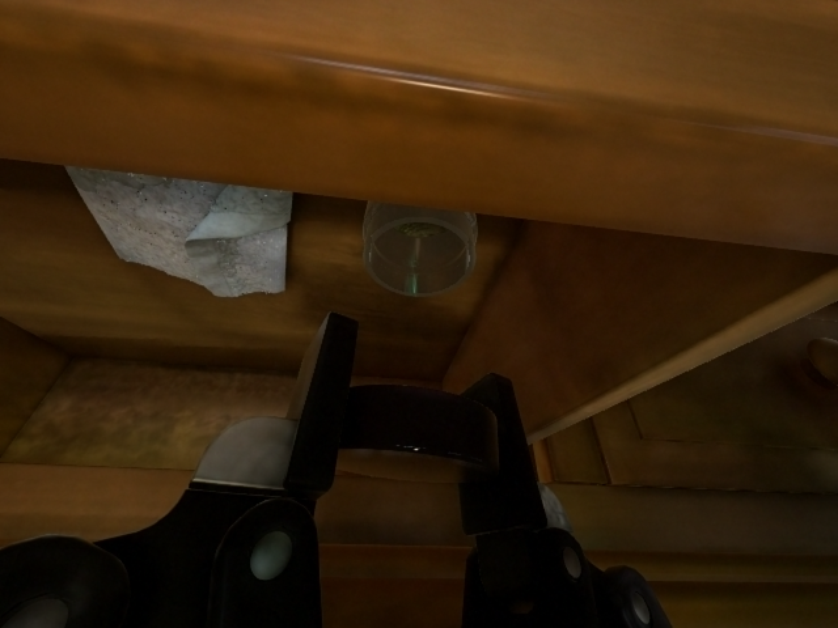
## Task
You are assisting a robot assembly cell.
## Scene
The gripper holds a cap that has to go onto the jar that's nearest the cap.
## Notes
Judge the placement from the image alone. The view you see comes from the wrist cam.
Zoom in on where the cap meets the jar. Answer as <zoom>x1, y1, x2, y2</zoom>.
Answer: <zoom>110, 110, 570, 570</zoom>
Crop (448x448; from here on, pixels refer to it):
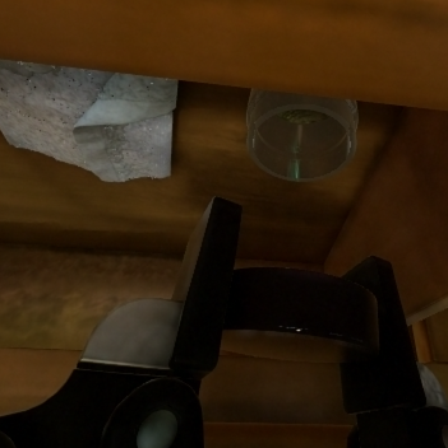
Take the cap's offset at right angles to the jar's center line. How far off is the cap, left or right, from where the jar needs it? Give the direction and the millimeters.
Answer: 1.6 mm left
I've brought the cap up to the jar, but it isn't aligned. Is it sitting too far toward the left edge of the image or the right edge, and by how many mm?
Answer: The left edge, 1.6 mm
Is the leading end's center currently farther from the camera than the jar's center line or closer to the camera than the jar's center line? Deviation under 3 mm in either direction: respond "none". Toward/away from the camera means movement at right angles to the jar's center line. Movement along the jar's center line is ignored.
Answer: Farther
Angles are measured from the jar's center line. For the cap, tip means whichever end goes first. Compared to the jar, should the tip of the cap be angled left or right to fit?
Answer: Left.
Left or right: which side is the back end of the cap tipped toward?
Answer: Left
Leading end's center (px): [290, 299]
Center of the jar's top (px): [301, 149]
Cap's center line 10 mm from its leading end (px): [286, 340]
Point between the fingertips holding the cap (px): [295, 244]
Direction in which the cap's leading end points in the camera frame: [0.08, -0.82, 0.57]
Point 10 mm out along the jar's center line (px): [300, 170]
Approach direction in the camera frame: [0.02, -0.82, 0.57]
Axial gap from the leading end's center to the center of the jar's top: 51.2 mm
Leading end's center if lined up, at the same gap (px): [297, 294]
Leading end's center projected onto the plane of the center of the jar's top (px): [296, 156]
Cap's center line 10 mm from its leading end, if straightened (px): [289, 340]
